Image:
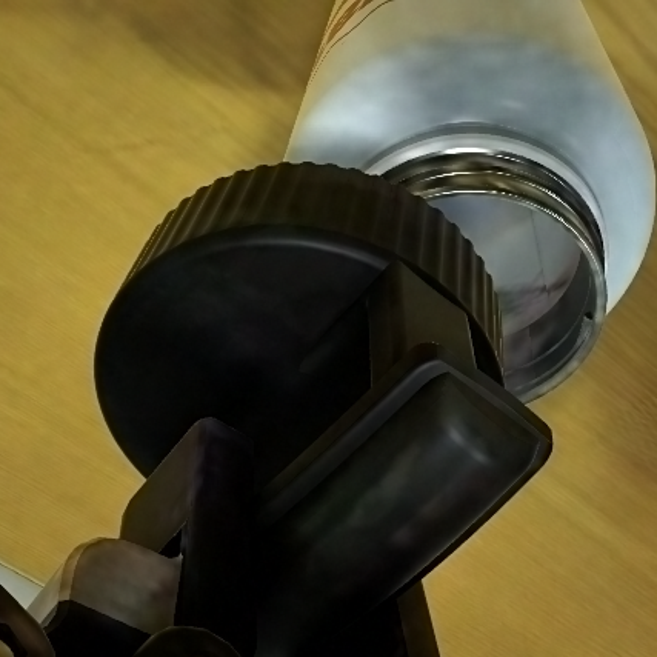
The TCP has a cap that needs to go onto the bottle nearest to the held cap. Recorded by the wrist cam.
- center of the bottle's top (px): [461, 315]
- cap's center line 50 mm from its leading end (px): [261, 545]
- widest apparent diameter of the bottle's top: 284 px
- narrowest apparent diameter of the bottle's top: 229 px
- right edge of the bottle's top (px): [606, 323]
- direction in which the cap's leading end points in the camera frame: [0.18, -0.64, 0.74]
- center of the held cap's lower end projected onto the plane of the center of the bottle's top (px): [325, 258]
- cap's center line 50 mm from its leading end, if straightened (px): [268, 542]
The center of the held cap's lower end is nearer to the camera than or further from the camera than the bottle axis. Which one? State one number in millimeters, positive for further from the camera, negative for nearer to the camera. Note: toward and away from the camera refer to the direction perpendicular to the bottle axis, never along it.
-11.9
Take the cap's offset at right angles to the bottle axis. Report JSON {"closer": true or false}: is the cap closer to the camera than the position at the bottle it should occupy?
{"closer": true}
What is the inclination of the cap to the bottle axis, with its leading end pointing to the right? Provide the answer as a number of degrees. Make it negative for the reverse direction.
1
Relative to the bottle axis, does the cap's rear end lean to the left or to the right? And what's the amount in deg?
left, 1°
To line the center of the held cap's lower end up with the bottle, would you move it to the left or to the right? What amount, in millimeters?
right, 29.0 mm
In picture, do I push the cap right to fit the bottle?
Yes
